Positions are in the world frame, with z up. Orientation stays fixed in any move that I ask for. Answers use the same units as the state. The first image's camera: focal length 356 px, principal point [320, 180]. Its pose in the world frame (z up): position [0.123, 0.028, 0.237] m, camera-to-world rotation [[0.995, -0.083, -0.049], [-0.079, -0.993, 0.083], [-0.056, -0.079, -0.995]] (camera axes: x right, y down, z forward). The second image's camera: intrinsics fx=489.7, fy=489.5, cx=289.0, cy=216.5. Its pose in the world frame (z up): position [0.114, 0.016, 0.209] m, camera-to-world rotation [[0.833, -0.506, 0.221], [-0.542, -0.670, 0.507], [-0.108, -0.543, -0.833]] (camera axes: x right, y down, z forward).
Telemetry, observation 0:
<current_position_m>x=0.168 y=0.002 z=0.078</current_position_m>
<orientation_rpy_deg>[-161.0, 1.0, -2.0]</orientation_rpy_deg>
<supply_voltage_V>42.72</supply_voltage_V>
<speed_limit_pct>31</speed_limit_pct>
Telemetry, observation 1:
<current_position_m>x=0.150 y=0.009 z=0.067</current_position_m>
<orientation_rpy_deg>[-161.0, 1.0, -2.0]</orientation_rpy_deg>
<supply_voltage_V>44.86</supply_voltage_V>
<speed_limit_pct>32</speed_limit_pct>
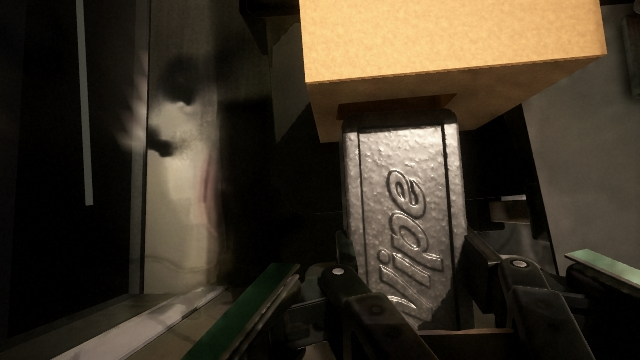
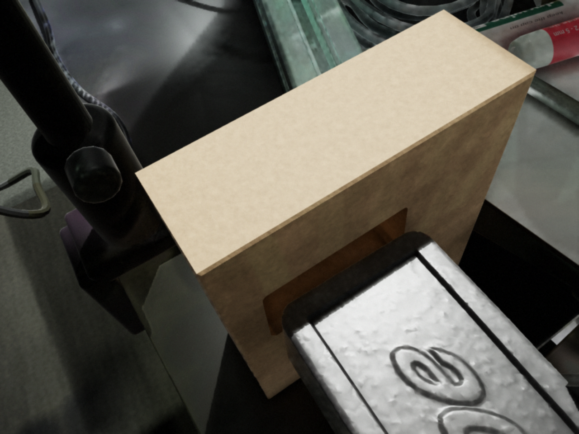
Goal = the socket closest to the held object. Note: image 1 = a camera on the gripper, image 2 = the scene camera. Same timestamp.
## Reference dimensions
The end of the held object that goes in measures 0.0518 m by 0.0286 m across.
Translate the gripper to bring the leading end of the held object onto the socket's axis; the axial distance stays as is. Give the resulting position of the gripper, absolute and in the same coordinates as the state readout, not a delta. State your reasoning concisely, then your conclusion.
Now at x=0.150 y=0.009 z=0.067
Move by x=0.000 y=0.000 z=0.002
x: 0.150 + 0.000 = 0.150
y: 0.009 + 0.000 = 0.009
z: 0.067 + 0.002 = 0.069
So: x=0.150 y=0.009 z=0.069
